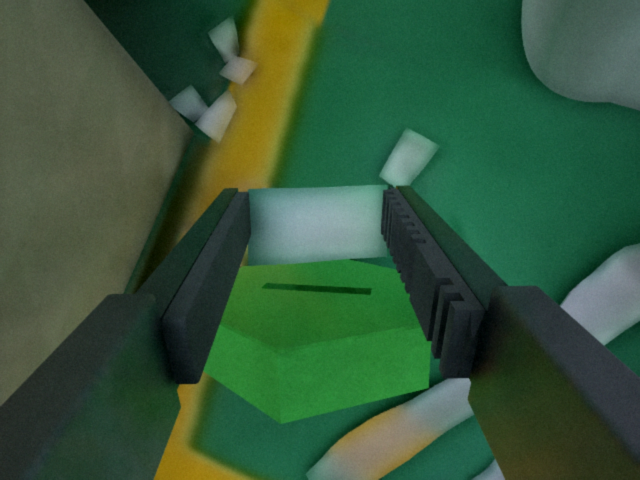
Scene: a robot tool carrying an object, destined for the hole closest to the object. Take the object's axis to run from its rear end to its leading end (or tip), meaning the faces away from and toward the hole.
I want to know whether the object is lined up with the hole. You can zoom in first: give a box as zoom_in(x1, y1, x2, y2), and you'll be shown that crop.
zoom_in(120, 100, 500, 480)
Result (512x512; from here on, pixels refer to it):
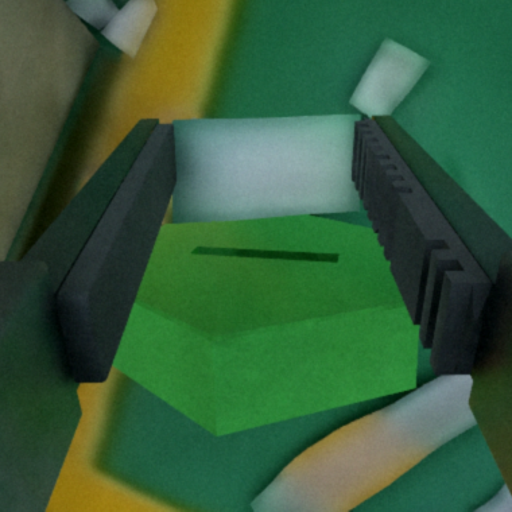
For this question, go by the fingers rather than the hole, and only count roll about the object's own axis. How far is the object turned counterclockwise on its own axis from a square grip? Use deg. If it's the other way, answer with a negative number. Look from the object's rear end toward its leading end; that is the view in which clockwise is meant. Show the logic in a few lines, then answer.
Across its leading end, its midline runs from (173,221) to (357,214)
Square in the fingers, that would run from (174,221) to (358,215)
So it's rolled about 2° counterclockwise
Answer: 2
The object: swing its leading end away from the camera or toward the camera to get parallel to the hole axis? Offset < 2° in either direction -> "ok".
ok
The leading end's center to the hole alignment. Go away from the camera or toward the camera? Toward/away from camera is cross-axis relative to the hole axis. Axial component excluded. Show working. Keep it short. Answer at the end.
Leading end at (266,218), hole at (263,254)
Gap along the axis ≈ 19.9 mm
Pushed straight in, it lands at (268,307)
Its miss has a component of 52.6 px toward the camera
Scale that way ≈ 1.62 px/mm
Offset = 52.6 / 1.62 = 32.5 mm
Answer: Away
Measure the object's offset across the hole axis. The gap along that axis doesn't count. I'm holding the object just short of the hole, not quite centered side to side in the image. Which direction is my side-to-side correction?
Leftward.
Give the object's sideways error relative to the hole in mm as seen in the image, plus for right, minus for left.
+0.8 mm
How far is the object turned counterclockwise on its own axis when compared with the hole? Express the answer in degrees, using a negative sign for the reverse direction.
14
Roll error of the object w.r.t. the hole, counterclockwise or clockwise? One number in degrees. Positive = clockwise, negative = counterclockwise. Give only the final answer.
-14
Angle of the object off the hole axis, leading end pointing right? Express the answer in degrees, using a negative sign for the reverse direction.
1
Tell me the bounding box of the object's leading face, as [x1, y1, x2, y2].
[172, 212, 359, 223]
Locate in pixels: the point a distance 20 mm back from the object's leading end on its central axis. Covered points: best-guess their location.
(263,120)
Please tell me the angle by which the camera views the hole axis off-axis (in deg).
70°
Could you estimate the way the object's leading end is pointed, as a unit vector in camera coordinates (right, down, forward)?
[0.03, 0.98, 0.20]
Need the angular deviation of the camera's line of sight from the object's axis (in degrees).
75°
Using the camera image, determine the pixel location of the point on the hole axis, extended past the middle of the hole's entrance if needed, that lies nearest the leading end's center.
(262,184)
